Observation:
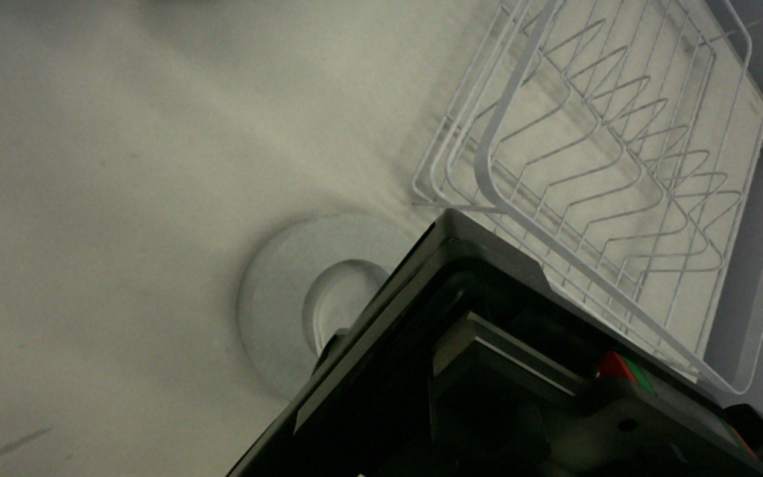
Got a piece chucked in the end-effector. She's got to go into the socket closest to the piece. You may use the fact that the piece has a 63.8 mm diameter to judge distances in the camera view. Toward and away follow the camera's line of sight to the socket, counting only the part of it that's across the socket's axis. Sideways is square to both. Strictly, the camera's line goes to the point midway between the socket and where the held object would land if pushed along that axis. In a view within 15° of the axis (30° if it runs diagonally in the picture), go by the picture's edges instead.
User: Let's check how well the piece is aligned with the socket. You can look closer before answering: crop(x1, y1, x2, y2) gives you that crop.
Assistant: crop(240, 220, 490, 470)
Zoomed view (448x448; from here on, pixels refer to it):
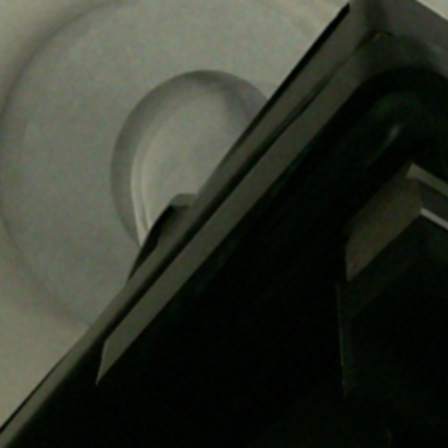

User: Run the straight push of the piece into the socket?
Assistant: Not yet. Swing the piece's tail end 21.6° toward the top of the picture and 15.1° further from the camera, pivoting on its leading end. Then slide it straight in.

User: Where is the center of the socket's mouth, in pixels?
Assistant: (204, 168)

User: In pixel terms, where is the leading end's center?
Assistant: (238, 180)

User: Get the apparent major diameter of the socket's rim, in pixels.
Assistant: 200

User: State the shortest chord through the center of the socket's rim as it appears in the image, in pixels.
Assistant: 175

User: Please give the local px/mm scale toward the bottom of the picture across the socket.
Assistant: 3.1

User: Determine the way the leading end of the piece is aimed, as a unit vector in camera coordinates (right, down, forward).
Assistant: [-0.12, -0.25, 0.96]

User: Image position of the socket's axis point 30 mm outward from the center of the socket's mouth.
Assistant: (248, 182)

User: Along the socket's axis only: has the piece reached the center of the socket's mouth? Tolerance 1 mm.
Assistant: No

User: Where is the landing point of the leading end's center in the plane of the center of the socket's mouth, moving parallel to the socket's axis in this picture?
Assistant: (203, 168)

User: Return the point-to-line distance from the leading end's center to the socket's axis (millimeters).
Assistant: 0.4

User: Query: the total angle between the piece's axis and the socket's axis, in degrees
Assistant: 26.1
